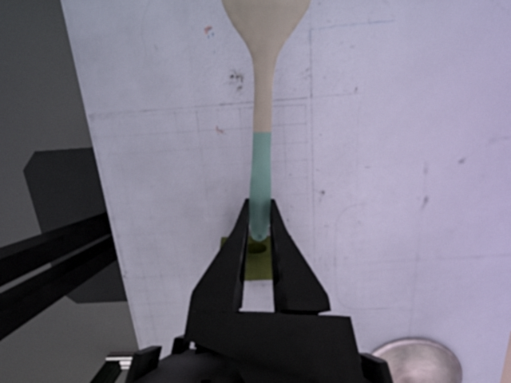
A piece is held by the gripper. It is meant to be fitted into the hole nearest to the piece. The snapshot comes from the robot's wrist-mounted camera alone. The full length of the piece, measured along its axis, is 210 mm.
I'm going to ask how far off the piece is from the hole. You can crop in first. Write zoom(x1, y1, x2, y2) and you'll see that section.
zoom(210, 170, 310, 270)
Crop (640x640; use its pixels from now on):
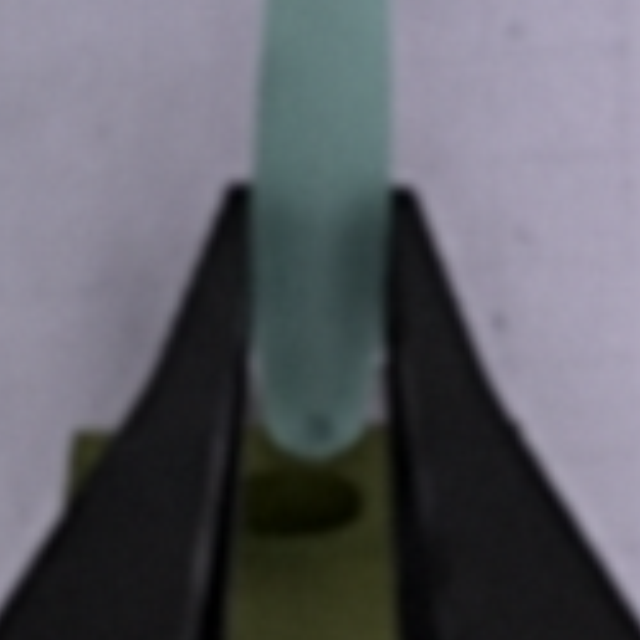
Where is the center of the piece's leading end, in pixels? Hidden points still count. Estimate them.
[314, 450]
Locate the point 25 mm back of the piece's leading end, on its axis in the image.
[317, 339]
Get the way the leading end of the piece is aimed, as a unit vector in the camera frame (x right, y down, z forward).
[-0.01, 0.79, 0.61]
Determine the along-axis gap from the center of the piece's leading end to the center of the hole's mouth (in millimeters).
6.8
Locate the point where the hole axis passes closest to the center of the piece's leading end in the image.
[291, 474]
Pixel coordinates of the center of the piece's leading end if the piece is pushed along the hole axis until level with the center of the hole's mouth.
[313, 478]
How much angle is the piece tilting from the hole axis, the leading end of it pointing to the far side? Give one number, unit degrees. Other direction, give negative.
1
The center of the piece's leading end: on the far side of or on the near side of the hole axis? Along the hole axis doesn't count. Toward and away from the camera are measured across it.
far side
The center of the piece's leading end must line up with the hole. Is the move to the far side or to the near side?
near side
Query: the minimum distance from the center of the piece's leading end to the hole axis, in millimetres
5.6
